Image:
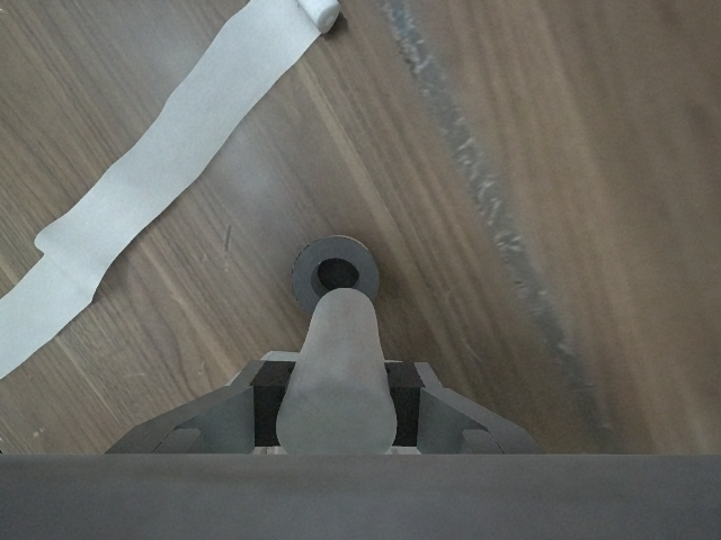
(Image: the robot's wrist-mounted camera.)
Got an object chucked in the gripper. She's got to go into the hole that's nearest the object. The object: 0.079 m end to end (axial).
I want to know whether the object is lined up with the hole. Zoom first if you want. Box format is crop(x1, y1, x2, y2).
crop(180, 200, 490, 510)
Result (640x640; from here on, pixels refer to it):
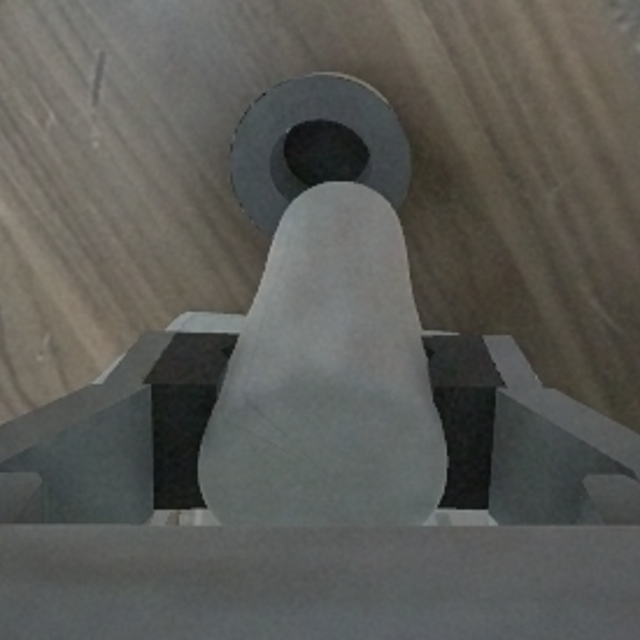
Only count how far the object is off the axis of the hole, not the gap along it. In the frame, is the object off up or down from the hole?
down
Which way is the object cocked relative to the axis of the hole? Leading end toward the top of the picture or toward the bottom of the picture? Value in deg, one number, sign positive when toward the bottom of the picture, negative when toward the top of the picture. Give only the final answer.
-5
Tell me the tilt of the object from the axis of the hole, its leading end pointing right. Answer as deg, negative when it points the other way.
-1
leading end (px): [340, 232]
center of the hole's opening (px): [320, 166]
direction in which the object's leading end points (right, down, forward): [-0.03, -0.23, 0.97]
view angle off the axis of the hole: 11°
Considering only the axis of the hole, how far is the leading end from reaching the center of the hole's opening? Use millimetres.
Can't tell exactly when looking along the axis: probably 22 to 41 mm. A look from the side would help.
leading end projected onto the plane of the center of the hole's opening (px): [344, 200]
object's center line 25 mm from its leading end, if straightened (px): [336, 267]
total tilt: 5°
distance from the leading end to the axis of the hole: 13.6 mm
